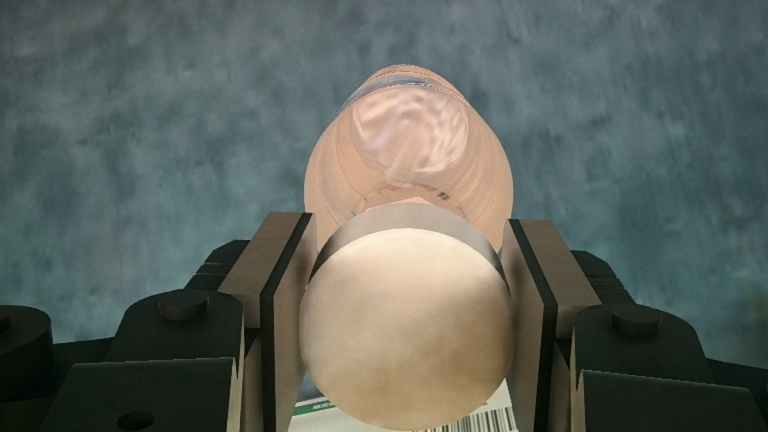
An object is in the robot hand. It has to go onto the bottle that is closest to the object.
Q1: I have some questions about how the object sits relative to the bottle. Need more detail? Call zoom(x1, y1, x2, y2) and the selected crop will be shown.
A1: zoom(200, 42, 590, 432)
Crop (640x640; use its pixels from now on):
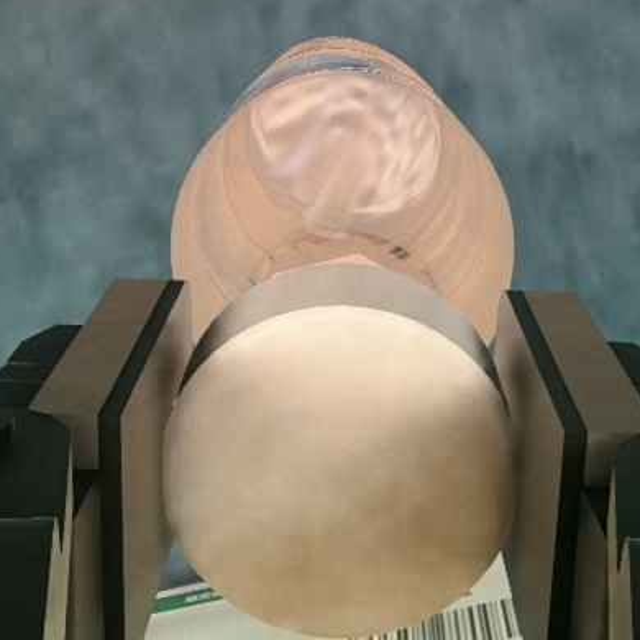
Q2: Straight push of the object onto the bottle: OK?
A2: No. Tilt the object's tail end 3 deg nearer to the camera, pivoting on its leading end. Move the object 0.0016 m further from the camera. Then slide it straight on.
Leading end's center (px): (340, 419)
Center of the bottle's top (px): (341, 362)
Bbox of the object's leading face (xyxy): [179, 263, 503, 565]
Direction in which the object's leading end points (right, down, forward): [0.03, -0.28, 0.96]
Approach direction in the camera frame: [0.03, -0.23, 0.97]
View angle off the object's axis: 22 deg
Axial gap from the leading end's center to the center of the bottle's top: 0.0245 m
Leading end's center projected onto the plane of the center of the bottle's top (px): (341, 348)
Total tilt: 3 deg
